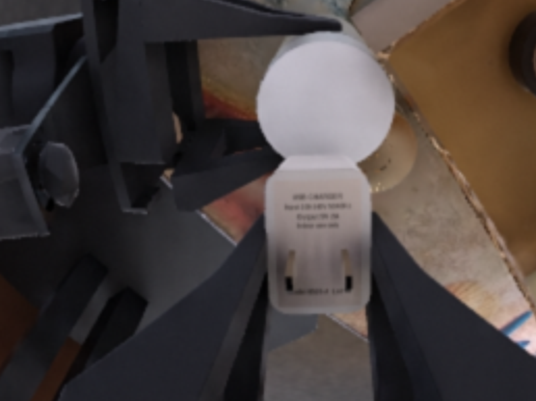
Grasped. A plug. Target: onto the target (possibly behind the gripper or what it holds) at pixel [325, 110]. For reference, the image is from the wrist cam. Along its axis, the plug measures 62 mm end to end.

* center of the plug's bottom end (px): [318, 207]
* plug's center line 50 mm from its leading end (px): [318, 249]
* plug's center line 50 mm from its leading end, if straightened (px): [317, 309]
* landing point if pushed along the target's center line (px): [318, 190]
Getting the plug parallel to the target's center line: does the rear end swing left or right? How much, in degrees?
left, 1 deg
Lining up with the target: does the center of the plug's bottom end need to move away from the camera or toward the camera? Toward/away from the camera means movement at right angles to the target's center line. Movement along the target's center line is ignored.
toward
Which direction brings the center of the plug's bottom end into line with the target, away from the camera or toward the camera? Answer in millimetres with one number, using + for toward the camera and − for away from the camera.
+34.0
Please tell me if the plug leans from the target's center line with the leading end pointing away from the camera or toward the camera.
away
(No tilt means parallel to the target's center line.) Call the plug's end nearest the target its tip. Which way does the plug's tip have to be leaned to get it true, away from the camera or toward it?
Toward
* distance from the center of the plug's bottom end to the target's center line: 34.1 mm
